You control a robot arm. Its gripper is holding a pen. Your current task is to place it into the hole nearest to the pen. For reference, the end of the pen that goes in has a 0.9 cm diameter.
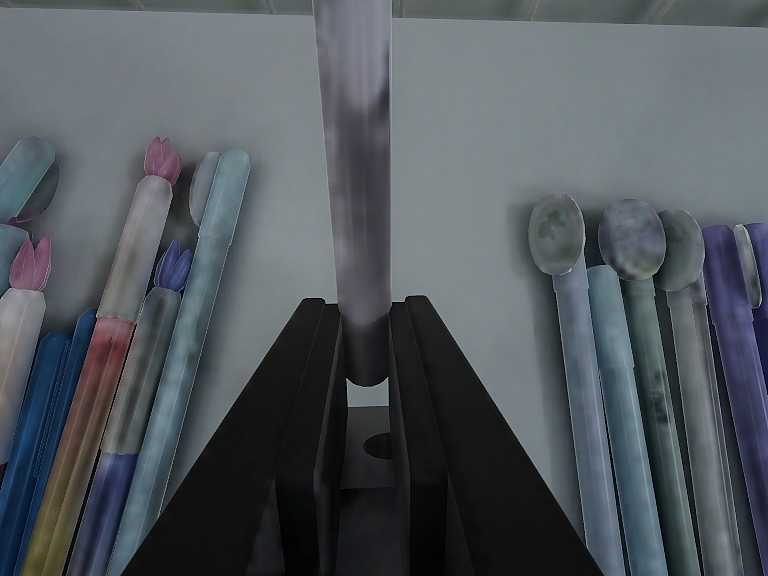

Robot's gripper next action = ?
Tilt the pen's rear end 25° away from the viewer, pivoting on its leading end. Shift the pen 4.1 mm to the right and 7.3 mm toward the viewer. Then push it straight in.
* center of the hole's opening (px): (393, 444)
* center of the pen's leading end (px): (367, 373)
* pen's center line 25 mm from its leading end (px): (362, 248)
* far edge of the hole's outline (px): (391, 432)
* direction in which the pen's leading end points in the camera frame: [0.01, 0.88, 0.48]
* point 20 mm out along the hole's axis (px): (390, 327)
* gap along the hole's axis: 10.3 mm
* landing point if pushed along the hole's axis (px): (369, 427)
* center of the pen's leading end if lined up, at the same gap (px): (391, 385)
